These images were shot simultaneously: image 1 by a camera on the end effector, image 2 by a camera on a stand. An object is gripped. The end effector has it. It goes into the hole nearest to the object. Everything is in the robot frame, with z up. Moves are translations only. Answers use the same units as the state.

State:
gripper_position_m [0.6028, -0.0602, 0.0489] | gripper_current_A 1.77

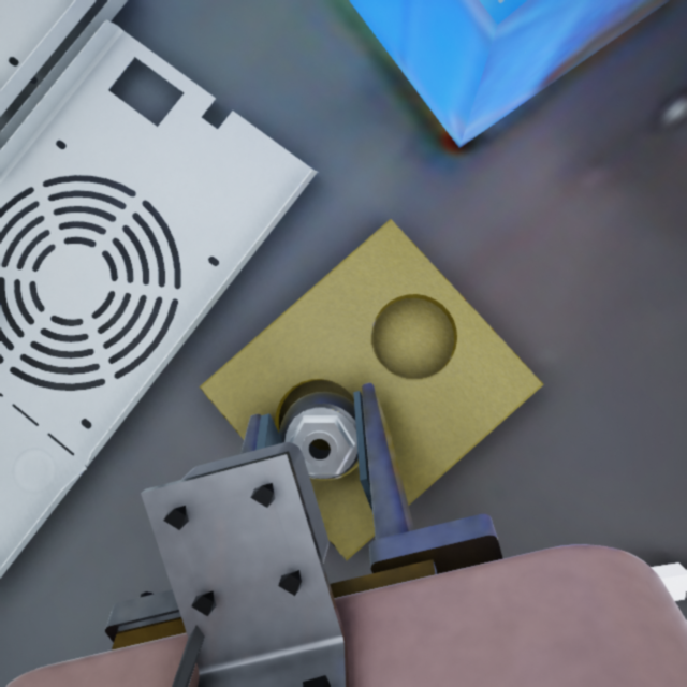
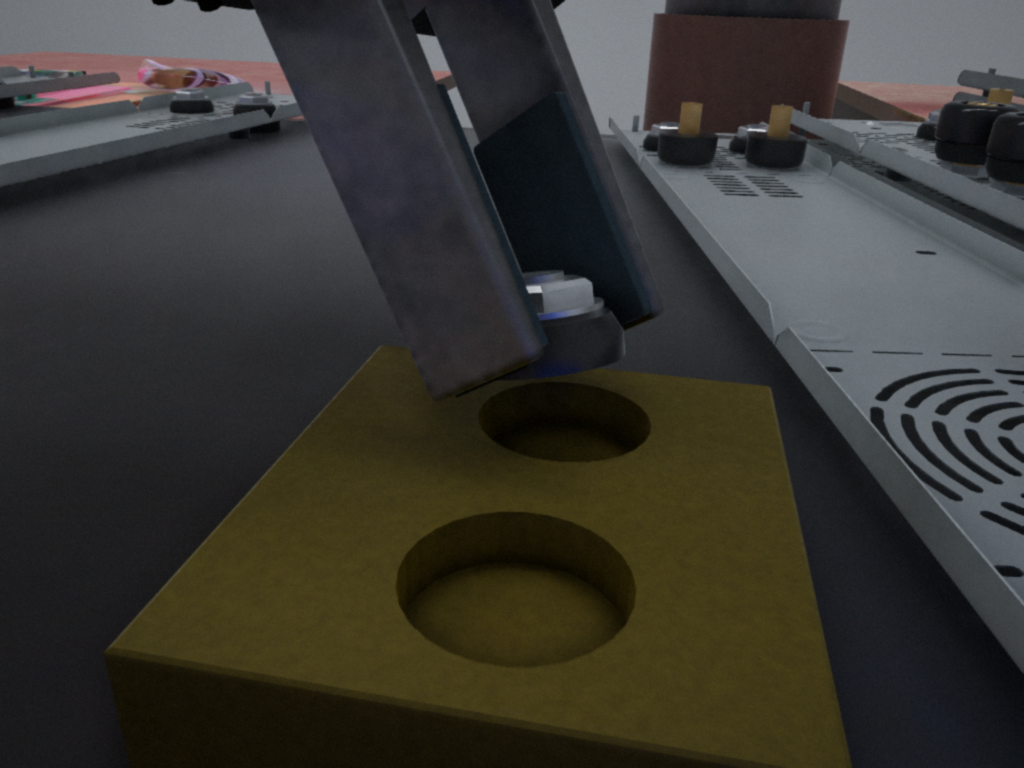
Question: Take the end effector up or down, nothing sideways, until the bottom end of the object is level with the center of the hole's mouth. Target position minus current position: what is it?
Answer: [0.0000, 0.0000, -0.0105]

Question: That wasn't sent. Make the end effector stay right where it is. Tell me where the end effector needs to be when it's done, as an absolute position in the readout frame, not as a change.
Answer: [0.6028, -0.0602, 0.0489]

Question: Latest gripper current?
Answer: 1.77 A
